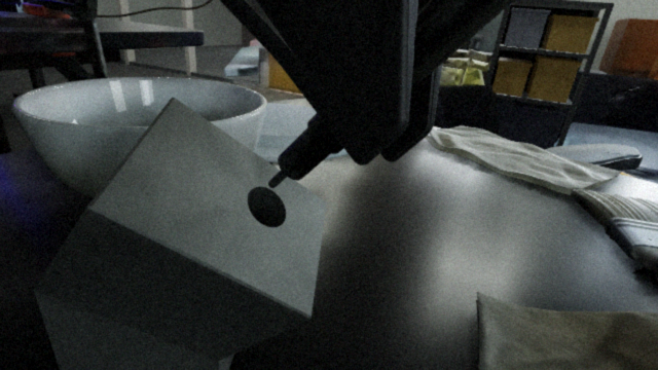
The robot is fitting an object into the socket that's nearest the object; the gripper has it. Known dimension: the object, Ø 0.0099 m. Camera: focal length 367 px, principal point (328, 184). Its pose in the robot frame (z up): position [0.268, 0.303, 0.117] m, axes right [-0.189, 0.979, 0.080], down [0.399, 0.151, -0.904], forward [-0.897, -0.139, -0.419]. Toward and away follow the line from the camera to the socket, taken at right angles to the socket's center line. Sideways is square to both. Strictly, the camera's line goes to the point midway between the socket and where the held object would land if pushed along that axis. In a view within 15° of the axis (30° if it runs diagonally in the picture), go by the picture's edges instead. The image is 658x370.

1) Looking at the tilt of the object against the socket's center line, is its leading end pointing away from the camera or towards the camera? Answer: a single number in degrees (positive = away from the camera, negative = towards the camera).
0
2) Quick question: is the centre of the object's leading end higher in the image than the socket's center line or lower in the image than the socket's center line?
Higher
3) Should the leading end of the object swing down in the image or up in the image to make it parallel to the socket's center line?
Up
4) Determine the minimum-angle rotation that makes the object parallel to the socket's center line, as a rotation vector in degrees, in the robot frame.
[-2, 0, 0]
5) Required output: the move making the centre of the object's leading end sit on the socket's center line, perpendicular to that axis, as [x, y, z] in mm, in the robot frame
[0.1, 2.8, -2.5]
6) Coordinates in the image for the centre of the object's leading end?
(270, 186)
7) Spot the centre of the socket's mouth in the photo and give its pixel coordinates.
(267, 206)
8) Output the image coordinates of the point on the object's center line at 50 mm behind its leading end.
(421, 45)
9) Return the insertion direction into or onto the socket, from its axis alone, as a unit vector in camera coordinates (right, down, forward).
[-0.66, 0.49, 0.56]
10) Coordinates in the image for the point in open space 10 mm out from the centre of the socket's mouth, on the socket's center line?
(289, 188)
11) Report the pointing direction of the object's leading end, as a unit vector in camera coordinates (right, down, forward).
[-0.64, 0.52, 0.57]
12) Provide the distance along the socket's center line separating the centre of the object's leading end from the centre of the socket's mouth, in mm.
6 mm
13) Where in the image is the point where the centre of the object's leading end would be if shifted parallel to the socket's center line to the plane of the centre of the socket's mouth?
(257, 196)
